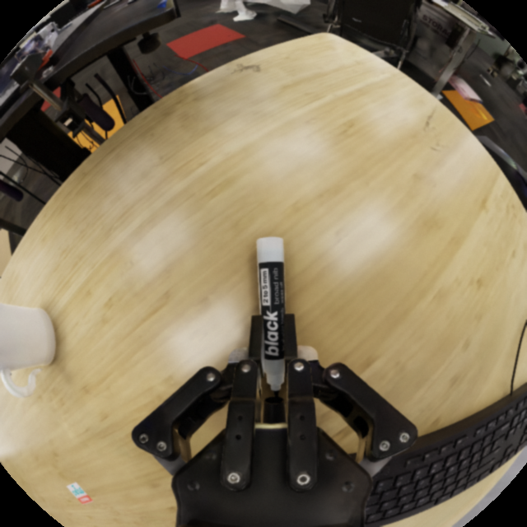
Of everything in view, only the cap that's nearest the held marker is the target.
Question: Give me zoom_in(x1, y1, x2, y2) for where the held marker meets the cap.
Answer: zoom_in(240, 340, 340, 440)
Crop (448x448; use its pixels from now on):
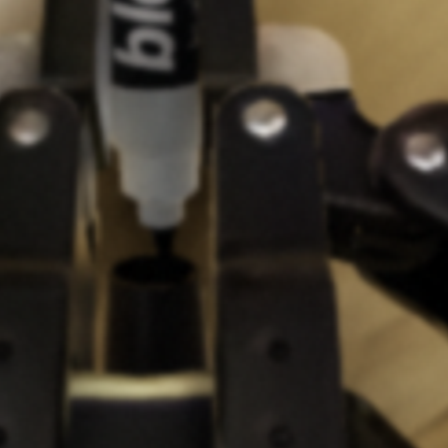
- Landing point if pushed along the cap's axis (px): (163, 265)
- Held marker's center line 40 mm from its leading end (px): (155, 26)
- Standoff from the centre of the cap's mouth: 1.5 mm
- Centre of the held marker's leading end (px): (163, 257)
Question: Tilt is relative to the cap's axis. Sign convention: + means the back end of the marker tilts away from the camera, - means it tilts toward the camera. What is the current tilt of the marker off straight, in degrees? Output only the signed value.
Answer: -4.9
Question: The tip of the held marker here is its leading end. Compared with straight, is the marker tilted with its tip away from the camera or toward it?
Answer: It's tilted with its tip away from the camera.
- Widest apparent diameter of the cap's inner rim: 82 px
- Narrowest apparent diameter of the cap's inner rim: 31 px
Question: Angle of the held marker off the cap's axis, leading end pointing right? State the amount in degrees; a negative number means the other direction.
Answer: 0.5
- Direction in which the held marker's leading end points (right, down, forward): [0.04, 0.99, -0.11]
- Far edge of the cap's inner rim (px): (153, 254)
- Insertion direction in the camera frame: [0.03, 0.98, -0.19]
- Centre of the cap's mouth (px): (153, 269)
